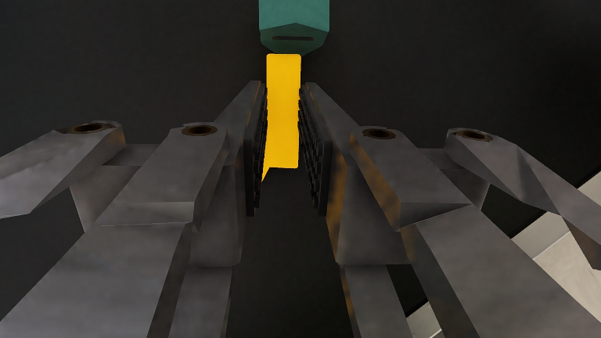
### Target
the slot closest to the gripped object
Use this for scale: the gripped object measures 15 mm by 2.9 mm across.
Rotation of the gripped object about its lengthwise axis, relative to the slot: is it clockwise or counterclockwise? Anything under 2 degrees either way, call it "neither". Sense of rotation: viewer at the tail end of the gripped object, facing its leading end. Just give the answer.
Counterclockwise

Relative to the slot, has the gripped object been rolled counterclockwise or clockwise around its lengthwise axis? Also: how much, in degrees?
Counterclockwise, 9 degrees

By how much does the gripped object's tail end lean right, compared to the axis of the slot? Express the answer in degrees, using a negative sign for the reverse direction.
-1

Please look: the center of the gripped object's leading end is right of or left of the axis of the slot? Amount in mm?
Left, 4.2 mm

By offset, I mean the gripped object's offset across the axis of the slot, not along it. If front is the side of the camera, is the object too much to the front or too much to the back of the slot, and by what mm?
Too much to the back, 6.6 mm.

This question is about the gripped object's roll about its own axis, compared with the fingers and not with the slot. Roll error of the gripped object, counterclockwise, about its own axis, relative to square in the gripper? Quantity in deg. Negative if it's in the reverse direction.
9

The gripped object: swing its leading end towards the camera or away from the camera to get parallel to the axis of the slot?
Away

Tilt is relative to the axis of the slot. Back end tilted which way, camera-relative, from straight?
Away from the camera.
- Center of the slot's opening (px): (293, 38)
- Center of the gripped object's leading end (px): (283, 54)
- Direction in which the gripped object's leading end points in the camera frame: [0.03, -0.97, -0.23]
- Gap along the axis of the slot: 4.5 mm
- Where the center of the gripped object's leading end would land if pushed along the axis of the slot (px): (283, 43)
